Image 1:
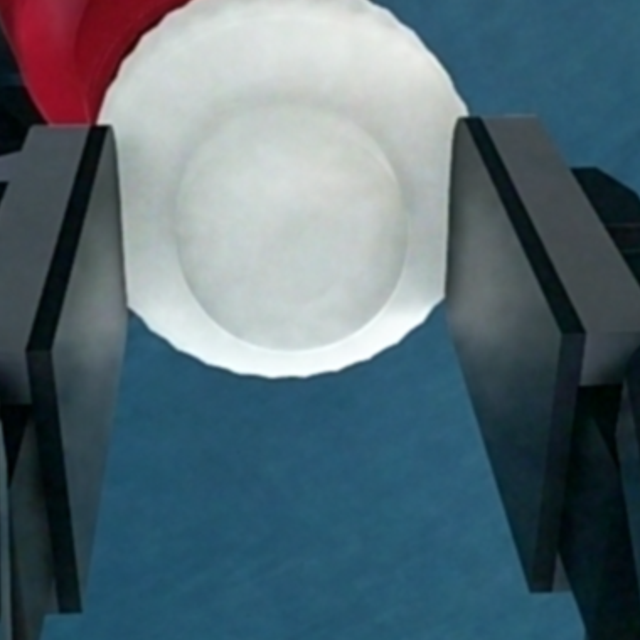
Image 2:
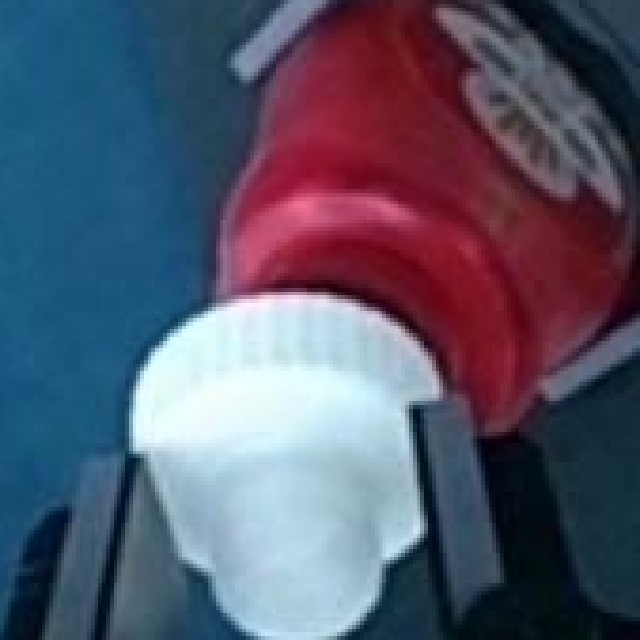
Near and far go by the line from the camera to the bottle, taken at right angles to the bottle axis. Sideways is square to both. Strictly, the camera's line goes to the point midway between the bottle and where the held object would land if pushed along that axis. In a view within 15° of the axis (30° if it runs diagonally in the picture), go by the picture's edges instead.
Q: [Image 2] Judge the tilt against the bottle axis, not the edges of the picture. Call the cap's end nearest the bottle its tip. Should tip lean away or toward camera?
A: away
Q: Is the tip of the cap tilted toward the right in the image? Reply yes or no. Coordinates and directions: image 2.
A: no
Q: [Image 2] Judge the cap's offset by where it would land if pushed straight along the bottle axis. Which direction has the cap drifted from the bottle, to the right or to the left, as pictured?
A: It has drifted to the left.
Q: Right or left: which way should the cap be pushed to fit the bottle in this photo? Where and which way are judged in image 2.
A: It should be pushed to the right.
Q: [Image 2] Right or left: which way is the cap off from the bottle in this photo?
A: It's off to the left.
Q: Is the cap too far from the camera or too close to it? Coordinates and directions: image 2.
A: Too far from the camera, by 1.9 mm.
